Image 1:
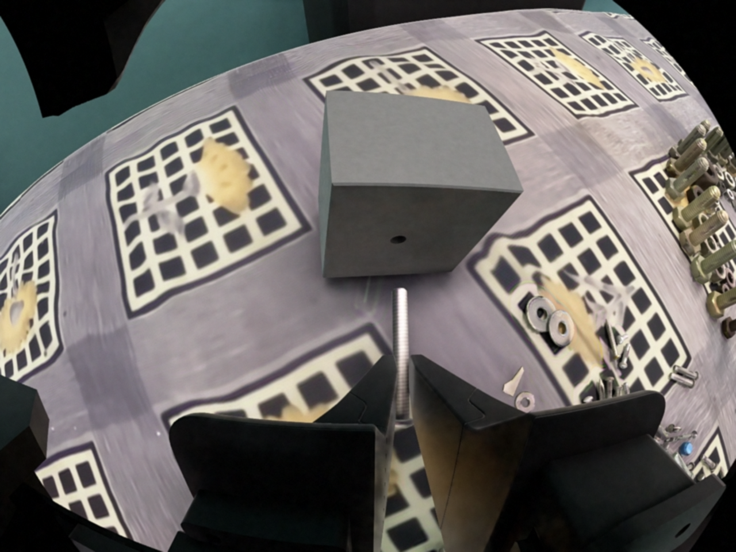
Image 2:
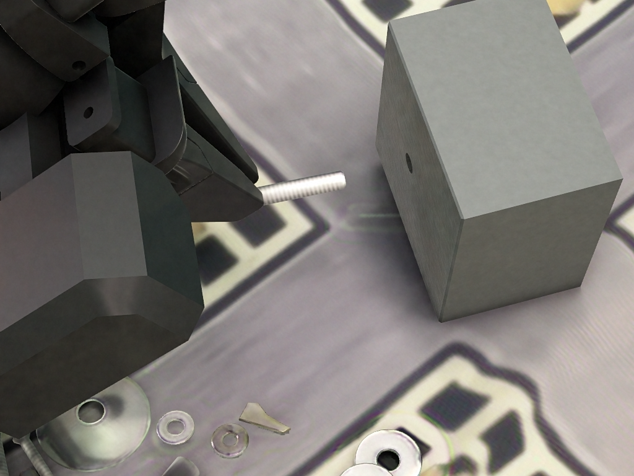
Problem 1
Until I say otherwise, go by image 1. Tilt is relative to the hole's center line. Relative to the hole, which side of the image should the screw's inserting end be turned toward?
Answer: Left

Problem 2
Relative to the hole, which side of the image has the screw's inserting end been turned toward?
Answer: Right

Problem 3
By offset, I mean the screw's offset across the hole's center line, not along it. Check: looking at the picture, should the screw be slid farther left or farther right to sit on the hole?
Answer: Farther right

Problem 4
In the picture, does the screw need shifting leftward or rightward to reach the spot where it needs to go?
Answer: It needs shifting rightward.

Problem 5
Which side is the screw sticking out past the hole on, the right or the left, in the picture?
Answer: left

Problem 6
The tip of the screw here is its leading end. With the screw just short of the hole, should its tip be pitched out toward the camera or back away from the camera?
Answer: Back away from the camera

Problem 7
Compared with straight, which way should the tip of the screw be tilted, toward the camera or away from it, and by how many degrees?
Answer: Away from the camera, 4°

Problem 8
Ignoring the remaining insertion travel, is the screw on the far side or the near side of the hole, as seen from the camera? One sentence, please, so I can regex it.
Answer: It is on the far side.

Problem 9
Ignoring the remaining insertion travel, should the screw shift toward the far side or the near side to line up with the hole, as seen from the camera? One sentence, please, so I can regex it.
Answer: It should shift toward the near side.
